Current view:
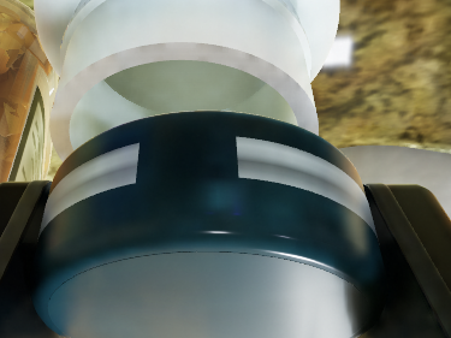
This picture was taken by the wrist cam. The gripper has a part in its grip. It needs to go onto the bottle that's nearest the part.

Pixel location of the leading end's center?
[204, 211]
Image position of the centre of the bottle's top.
[183, 144]
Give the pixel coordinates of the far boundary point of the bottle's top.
[184, 212]
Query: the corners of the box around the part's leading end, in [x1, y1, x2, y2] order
[50, 108, 362, 275]
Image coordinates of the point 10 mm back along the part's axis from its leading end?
[205, 286]
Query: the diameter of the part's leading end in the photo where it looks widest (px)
312
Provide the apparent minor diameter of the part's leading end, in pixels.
167
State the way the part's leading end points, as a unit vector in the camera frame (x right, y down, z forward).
[0.02, -0.76, 0.65]
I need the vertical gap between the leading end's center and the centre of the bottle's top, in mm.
9.3
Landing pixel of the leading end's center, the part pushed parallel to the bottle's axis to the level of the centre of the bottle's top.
[204, 153]
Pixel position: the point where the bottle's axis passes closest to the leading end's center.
[181, 202]
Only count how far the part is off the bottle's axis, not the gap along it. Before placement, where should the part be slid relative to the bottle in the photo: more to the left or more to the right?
It should be slid more to the left.
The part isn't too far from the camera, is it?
Yes, it is.
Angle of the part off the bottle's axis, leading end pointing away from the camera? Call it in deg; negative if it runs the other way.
0
